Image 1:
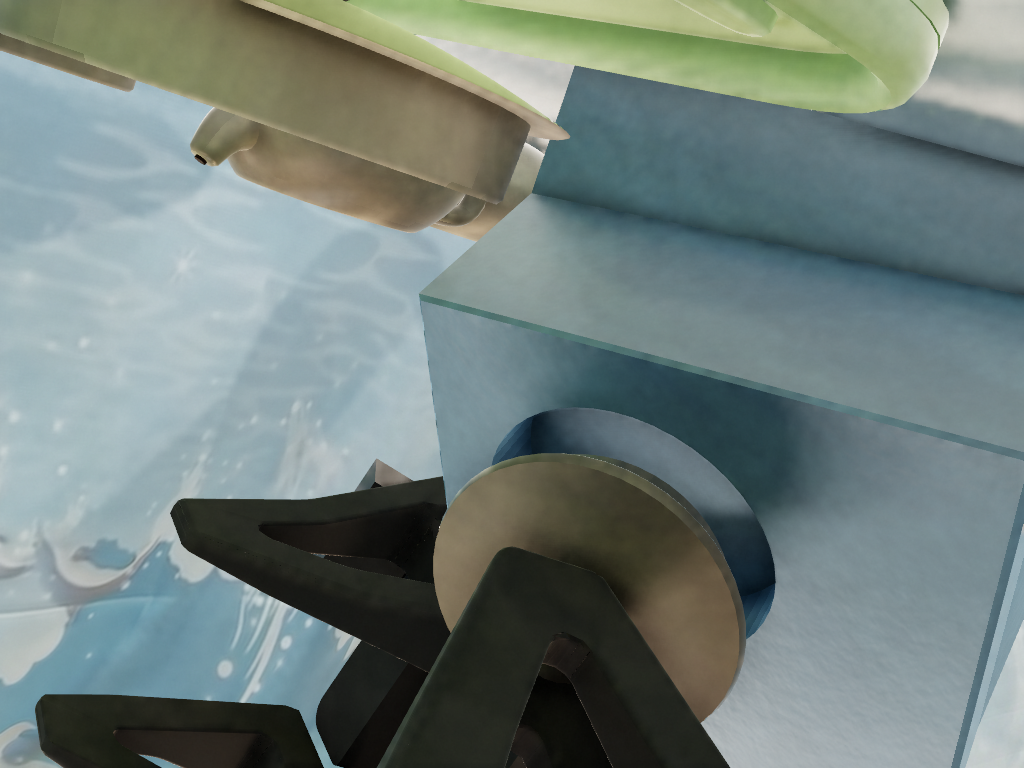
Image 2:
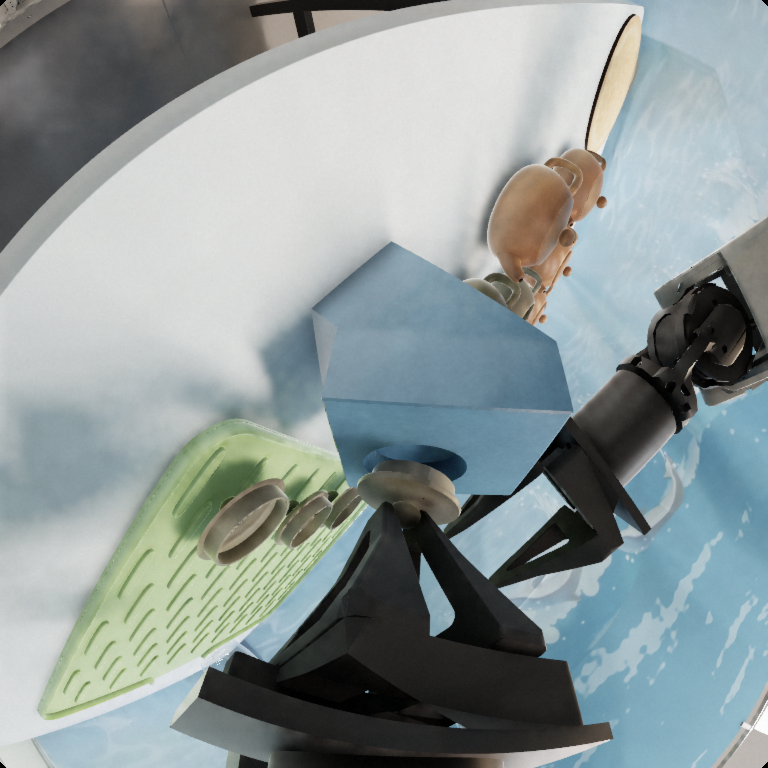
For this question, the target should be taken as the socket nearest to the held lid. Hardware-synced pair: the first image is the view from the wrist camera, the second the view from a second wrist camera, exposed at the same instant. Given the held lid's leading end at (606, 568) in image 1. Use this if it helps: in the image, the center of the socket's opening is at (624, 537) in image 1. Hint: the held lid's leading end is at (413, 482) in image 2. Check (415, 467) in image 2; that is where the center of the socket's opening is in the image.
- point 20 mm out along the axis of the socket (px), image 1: (559, 632)
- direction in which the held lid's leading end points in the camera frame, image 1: [0.42, -0.39, 0.82]
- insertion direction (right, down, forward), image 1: [0.50, -0.54, 0.68]
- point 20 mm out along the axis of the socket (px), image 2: (412, 511)
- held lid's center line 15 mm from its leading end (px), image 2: (404, 513)
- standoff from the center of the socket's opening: 6.9 mm
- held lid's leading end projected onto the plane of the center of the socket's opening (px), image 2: (414, 467)
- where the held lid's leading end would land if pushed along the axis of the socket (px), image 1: (627, 537)

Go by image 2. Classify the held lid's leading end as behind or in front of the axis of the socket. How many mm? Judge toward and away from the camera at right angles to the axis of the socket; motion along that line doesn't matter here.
0.5 mm in front

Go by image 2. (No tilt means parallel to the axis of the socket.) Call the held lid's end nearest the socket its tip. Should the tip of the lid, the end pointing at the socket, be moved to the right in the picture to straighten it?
No

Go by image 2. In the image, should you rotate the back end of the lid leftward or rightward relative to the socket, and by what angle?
Rightward, 11°

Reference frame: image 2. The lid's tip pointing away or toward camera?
away

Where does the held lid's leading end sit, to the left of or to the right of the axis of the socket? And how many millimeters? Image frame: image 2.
0.2 mm left
